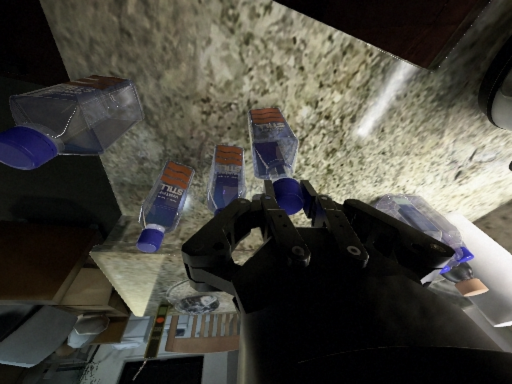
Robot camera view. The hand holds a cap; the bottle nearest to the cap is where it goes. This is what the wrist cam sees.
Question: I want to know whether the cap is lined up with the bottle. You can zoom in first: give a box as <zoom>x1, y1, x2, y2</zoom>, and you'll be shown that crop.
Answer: <zoom>240, 150, 340, 250</zoom>
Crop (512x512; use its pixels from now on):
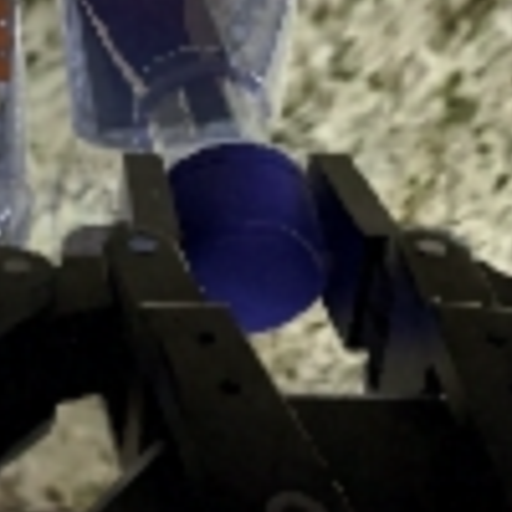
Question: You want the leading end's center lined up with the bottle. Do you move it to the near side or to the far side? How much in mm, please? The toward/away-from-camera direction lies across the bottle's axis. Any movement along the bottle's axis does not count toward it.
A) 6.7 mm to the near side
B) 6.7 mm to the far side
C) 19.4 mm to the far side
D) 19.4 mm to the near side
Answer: B
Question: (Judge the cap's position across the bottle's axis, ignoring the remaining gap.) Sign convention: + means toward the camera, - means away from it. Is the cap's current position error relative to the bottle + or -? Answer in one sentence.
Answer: The error is +.
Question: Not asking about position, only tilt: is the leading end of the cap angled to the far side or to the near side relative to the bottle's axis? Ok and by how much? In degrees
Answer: 0.0°
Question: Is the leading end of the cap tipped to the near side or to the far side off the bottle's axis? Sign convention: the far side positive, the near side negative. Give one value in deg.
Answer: 0.0
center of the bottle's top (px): [220, 178]
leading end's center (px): [229, 204]
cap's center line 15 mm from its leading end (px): [239, 259]
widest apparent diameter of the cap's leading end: 162 px
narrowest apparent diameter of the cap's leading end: 114 px
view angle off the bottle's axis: 42.1°
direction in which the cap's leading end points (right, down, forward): [0.00, -0.69, 0.72]
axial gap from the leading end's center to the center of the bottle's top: 15.6 mm
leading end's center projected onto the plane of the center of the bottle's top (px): [214, 155]
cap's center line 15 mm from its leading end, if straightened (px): [246, 257]
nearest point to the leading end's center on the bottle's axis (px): [235, 227]
